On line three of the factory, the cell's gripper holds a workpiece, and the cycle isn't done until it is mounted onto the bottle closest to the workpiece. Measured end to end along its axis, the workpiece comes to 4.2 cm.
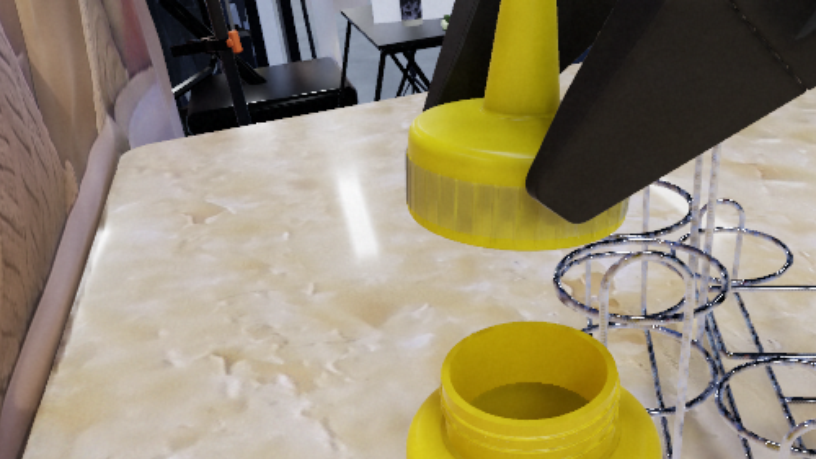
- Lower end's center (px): (514, 206)
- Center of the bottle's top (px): (527, 368)
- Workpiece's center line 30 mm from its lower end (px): (526, 29)
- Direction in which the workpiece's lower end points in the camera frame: [0.01, 0.88, 0.48]
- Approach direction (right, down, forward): [0.11, 0.86, 0.50]
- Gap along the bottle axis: 22.6 mm
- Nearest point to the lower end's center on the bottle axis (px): (522, 252)
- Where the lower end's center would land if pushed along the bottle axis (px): (519, 313)
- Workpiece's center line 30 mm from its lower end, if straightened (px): (507, 31)
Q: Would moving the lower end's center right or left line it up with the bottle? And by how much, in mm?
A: Right, 1.1 mm
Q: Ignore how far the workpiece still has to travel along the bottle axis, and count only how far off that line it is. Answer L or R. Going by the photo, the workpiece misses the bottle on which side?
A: L
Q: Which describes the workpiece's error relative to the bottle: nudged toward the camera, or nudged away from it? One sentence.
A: It's nudged away from the camera.
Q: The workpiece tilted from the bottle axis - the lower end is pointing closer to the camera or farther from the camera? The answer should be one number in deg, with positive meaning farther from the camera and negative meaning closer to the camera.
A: -2
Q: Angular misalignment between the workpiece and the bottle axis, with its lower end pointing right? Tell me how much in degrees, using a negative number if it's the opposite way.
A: -6
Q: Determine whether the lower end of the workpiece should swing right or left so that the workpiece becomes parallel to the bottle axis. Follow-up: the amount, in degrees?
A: Right, 6°
